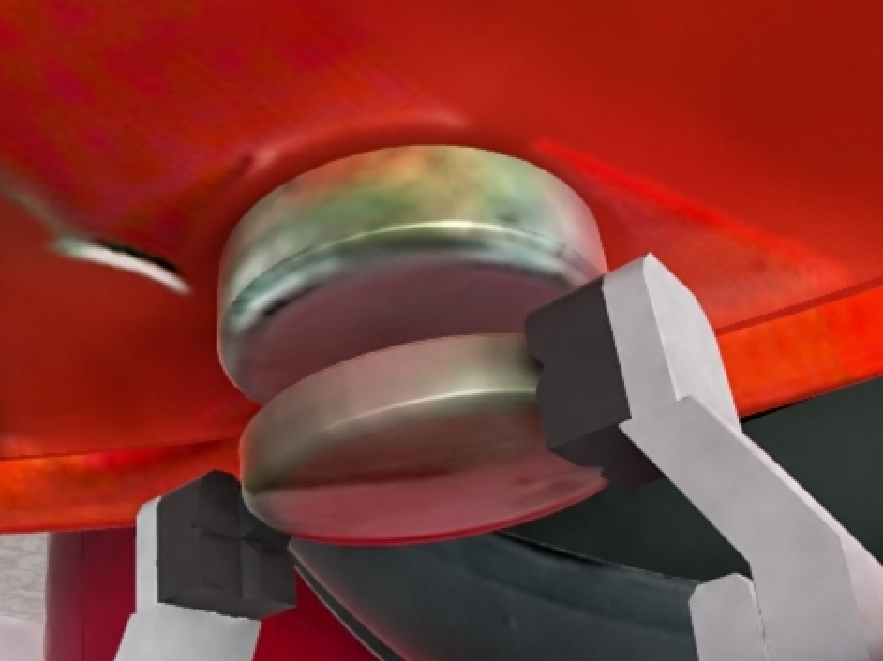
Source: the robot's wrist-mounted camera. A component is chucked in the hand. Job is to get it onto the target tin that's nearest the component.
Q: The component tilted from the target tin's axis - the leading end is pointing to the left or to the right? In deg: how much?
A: 3° left

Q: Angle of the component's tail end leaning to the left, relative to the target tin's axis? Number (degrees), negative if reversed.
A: -3

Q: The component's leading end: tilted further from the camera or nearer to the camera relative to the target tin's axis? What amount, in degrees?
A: 3° nearer

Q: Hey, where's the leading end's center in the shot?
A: (439, 428)

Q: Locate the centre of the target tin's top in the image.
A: (420, 352)

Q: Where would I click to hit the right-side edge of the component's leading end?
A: (632, 397)

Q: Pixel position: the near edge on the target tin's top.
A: (404, 230)

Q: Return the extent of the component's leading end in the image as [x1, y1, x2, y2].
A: [238, 329, 634, 497]

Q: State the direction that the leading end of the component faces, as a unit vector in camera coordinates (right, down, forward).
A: [-0.15, -0.91, 0.38]

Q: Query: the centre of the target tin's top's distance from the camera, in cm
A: 13.1 cm

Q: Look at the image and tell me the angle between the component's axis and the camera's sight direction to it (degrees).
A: 68

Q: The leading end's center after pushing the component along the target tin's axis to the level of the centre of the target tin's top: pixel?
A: (430, 351)
